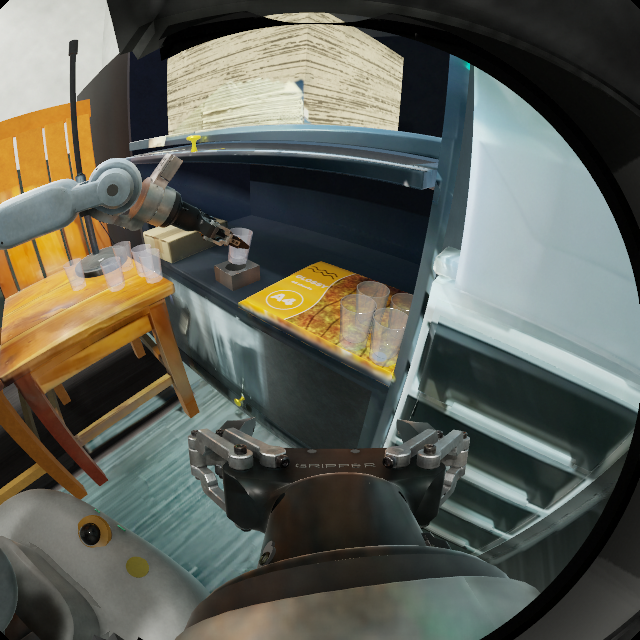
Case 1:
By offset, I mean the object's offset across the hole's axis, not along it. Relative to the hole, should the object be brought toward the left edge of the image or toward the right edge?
It should be brought toward the left edge.

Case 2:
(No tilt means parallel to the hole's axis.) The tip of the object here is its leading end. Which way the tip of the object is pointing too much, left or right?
It points too much to the left.

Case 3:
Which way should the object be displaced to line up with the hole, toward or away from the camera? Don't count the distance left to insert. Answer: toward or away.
toward

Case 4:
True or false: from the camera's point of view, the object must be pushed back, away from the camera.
False
